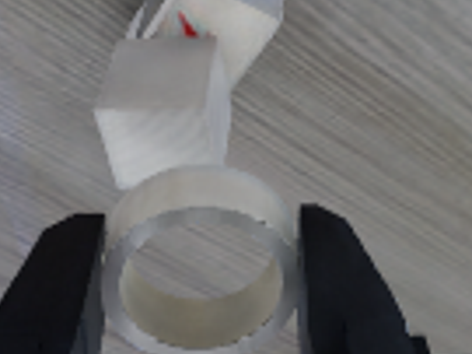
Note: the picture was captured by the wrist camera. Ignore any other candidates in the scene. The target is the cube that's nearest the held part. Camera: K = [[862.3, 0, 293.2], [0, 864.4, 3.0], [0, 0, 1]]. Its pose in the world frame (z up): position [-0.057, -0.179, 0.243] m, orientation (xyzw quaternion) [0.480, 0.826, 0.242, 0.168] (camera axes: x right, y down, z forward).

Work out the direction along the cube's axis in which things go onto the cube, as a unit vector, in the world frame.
[0.00, 0.00, -1.00]
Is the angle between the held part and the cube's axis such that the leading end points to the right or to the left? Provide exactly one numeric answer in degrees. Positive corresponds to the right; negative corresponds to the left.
-5
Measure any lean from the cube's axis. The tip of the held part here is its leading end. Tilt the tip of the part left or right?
Right
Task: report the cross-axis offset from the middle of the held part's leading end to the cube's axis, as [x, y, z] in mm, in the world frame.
[16.3, -10.4, 0.0]
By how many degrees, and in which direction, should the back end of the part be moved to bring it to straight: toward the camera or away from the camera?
12°, away from the camera
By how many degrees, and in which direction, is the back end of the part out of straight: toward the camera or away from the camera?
12°, toward the camera
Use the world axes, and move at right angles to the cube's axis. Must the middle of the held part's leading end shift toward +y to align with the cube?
no
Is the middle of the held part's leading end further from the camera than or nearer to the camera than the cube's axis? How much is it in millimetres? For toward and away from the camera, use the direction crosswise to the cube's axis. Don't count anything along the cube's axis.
nearer, 12.7 mm
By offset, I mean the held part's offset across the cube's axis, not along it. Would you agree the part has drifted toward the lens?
Yes
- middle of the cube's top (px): [158, 150]
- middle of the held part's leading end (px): [201, 241]
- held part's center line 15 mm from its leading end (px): [201, 288]
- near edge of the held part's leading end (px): [217, 162]
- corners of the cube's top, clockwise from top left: [92, 111], [206, 107], [221, 187], [115, 190]
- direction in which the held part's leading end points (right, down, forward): [-0.09, -0.39, 0.91]
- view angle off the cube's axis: 45°
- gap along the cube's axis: 37.6 mm
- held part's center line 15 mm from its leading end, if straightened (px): [192, 298]
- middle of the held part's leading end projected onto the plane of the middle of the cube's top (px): [220, 126]
